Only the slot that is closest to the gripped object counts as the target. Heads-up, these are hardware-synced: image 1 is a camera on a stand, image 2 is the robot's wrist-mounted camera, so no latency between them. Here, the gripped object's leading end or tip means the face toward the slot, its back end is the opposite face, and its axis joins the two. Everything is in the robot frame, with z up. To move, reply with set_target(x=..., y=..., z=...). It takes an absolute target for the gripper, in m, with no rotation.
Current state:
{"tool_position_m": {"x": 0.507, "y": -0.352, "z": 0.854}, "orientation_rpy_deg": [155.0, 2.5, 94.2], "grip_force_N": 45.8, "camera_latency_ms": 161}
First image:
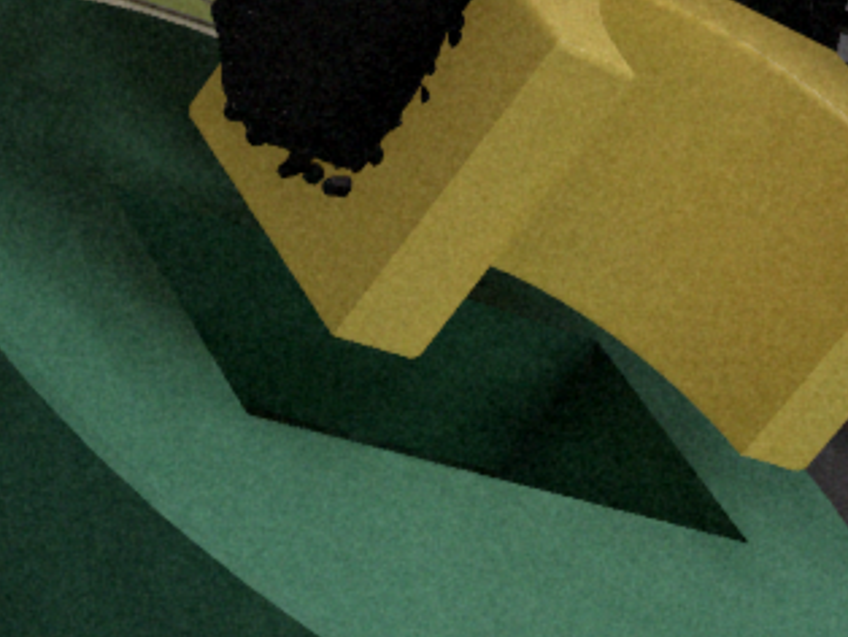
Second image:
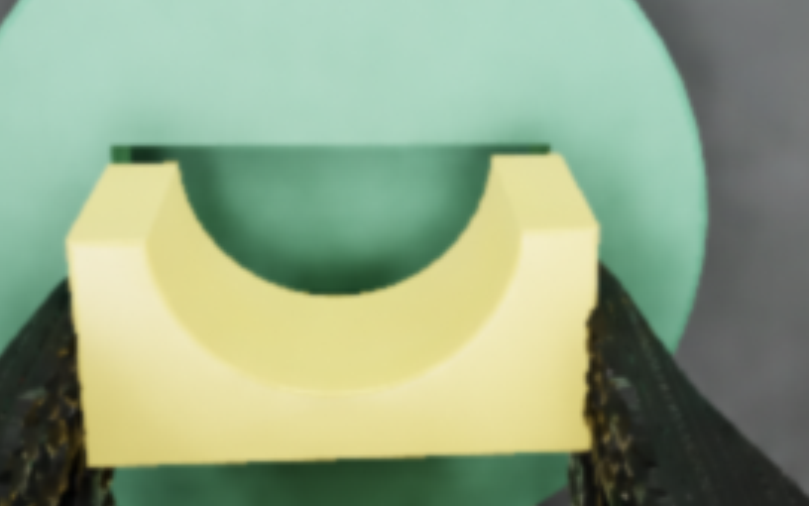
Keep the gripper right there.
set_target(x=0.507, y=-0.352, z=0.854)
